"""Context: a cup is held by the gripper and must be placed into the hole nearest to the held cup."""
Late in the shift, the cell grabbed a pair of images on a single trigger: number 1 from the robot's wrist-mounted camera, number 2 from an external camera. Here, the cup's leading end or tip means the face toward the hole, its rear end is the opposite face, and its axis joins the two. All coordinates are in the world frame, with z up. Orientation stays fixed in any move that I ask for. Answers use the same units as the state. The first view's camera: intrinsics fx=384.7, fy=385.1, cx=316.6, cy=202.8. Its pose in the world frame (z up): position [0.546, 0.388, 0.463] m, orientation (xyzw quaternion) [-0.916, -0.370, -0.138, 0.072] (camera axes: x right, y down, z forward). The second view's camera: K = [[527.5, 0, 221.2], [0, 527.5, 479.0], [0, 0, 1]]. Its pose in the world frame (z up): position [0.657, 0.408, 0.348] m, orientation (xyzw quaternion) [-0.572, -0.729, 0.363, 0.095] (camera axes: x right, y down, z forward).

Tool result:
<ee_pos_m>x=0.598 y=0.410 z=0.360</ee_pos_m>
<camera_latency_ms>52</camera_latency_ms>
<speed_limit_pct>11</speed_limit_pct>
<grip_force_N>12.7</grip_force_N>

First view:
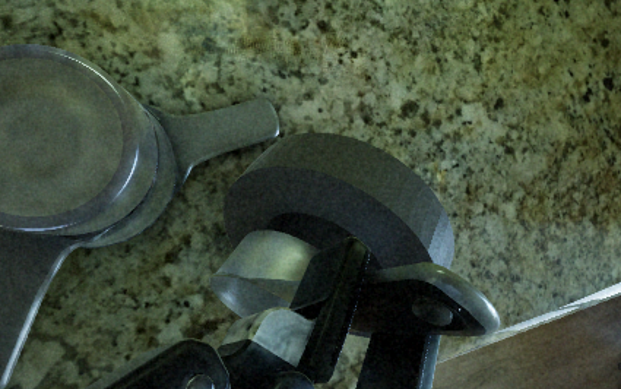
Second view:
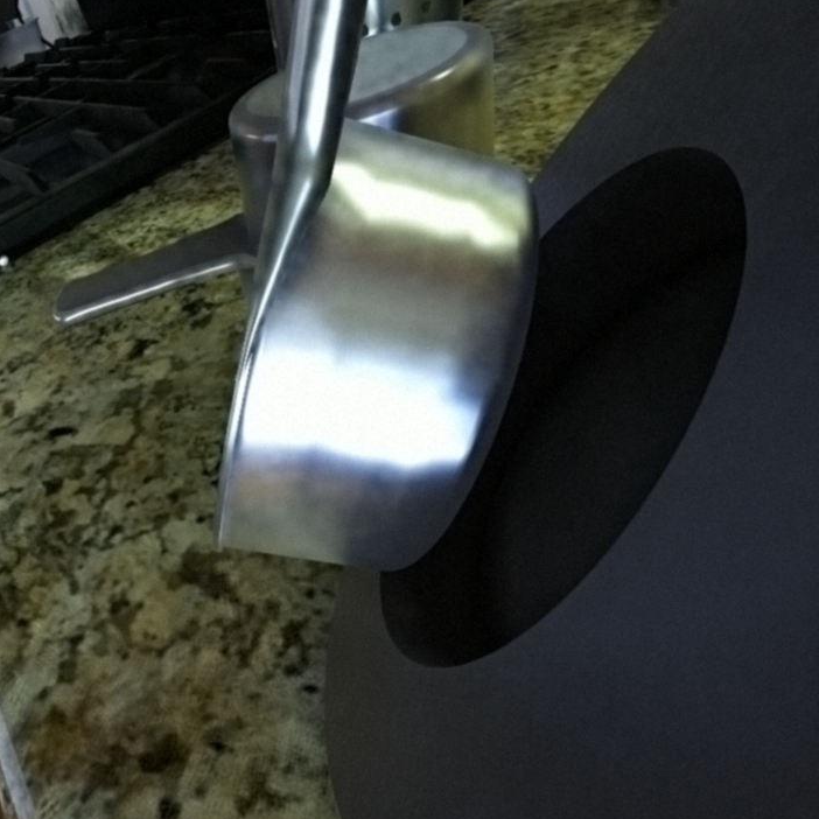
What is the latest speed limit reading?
11%

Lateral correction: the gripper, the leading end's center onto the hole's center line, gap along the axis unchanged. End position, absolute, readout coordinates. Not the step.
x=0.606 y=0.412 z=0.363
